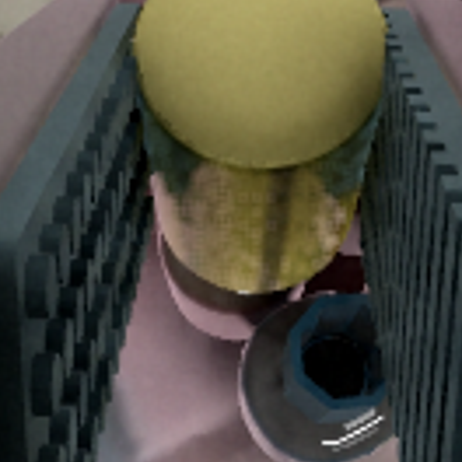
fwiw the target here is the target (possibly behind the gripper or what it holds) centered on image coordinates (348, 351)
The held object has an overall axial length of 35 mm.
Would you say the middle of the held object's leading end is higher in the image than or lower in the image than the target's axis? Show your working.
Leading end at (254, 198), target at (348, 351)
Gap along the axis ≈ 36.0 mm
Pushed straight on, it lands at (251, 261)
Its miss has a component of 89.2 px up in the image
Scale that way ≈ 7.4 px/mm
Offset = 89.2 / 7.4 = 12.1 mm
Answer: higher

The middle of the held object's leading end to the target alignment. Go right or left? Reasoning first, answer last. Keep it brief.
Leading end at (254, 198), target at (348, 351)
Gap along the axis ≈ 36.0 mm
Pushed straight on, it lands at (251, 261)
Its miss has a component of 96.1 px left
Scale that way ≈ 7.48 px/mm
Offset = 96.1 / 7.48 = 12.8 mm
Answer: right

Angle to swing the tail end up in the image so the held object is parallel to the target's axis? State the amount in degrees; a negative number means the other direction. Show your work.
Leading end at (254, 198)
30 mm back along its center line: (260, 75)
If it were straight, that would be at (259, 111)
The difference has a component of 37.4 px up in the image
At about 11.69 px/mm, that's 37.4 / 11.69 = 3.2 mm
Its tail end leans asin(3.2 / 30) = 6° that way, so its leading end points down in the image
Answer: -6

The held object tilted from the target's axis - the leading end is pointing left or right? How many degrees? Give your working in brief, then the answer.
Leading end at (254, 198)
30 mm back along its center line: (260, 75)
If it were straight, that would be at (259, 111)
The difference has a component of 0.9 px right
At about 12.15 px/mm, that's 0.9 / 12.15 = 0.1 mm
Its tail end leans asin(0.1 / 30) = 0° that way
Answer: 0°

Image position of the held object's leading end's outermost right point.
(354, 198)

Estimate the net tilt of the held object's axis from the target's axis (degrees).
6
